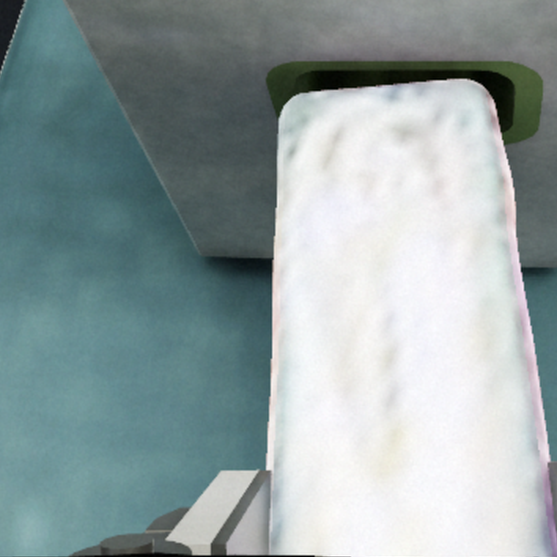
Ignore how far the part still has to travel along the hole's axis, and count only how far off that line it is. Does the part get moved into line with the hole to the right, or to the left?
right

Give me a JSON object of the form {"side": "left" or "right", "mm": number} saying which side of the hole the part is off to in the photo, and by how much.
{"side": "left", "mm": 2.8}

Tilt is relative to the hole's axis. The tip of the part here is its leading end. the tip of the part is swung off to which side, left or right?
left

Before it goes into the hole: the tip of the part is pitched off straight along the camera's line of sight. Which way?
Away from the lens

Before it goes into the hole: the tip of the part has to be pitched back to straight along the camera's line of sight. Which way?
Toward the lens

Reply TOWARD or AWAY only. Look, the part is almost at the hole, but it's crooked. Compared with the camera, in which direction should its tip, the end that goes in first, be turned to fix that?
TOWARD

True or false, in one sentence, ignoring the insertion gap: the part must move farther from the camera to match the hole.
True, it must move farther from the camera.

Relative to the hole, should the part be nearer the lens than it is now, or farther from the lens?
Farther

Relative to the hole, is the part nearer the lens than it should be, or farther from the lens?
Nearer
